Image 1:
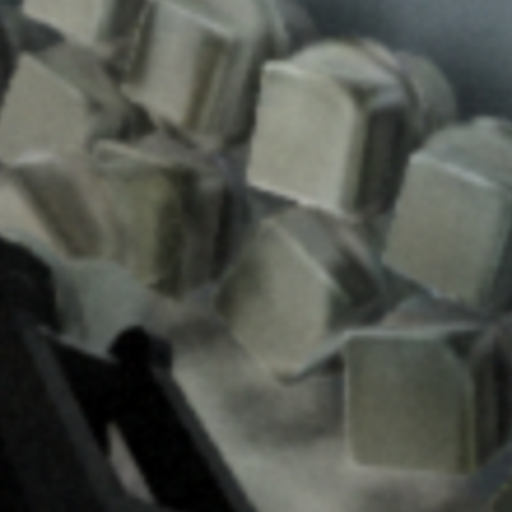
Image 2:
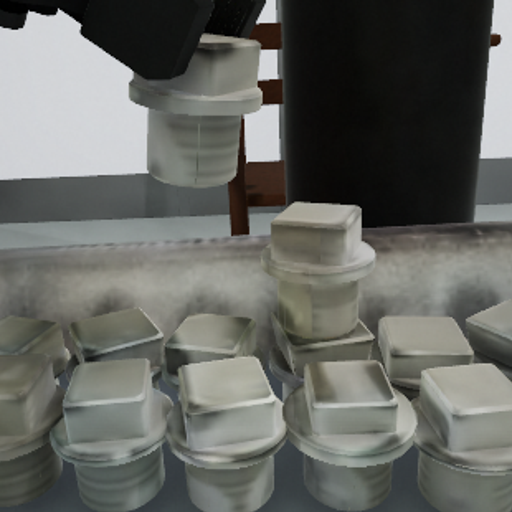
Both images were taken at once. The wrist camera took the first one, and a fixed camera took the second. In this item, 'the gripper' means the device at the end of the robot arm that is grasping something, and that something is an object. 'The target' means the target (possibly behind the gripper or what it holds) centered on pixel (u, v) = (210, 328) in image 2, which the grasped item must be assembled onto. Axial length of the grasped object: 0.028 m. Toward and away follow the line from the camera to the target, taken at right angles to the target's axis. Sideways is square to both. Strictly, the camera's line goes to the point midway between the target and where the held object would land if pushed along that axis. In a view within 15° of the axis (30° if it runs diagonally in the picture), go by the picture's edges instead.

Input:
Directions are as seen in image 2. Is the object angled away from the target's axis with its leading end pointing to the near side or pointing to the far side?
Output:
Far side

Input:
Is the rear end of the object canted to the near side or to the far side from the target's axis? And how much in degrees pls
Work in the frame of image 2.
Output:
Near side, 5.8 degrees

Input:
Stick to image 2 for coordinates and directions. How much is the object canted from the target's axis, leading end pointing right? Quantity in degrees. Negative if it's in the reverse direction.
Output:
-7.4

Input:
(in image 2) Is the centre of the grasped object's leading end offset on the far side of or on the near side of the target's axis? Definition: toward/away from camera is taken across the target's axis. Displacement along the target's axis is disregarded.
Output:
Near side

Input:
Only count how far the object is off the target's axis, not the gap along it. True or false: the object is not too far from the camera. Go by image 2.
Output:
True
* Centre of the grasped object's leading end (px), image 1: (103, 338)
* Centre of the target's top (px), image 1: (273, 304)
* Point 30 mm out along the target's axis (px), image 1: (139, 347)
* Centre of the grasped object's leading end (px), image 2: (191, 174)
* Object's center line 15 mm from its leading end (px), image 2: (195, 105)
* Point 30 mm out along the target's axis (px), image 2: (202, 213)
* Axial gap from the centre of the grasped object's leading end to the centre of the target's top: 40.4 mm
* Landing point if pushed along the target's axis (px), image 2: (204, 337)
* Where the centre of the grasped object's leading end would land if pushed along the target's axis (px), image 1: (291, 281)

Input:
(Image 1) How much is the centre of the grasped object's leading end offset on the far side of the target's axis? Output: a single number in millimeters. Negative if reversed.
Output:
-4.1

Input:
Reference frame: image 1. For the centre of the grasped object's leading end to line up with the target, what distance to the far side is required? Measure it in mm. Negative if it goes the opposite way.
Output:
+4.1

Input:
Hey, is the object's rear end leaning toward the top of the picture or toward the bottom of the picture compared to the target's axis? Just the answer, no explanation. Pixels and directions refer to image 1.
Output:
Up

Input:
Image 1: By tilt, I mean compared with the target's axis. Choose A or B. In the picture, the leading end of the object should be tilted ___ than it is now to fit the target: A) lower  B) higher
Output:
B
